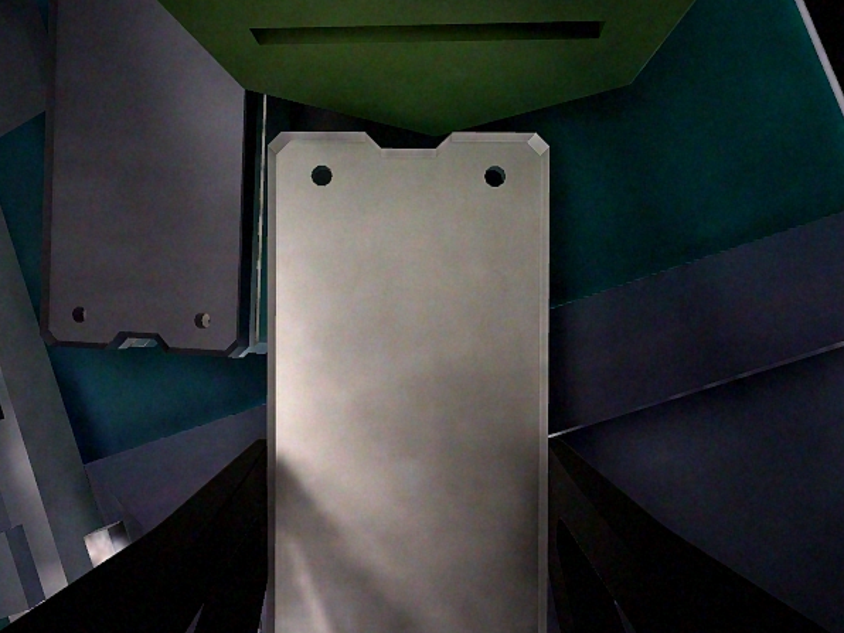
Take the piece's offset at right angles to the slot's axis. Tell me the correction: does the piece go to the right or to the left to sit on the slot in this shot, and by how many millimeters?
To the right, 1.9 millimeters

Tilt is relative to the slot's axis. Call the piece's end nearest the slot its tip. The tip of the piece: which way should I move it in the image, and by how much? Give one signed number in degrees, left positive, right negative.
-2°

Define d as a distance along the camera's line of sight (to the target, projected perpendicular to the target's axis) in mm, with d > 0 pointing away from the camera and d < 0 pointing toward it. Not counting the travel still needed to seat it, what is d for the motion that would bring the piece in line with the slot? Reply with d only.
-19.6
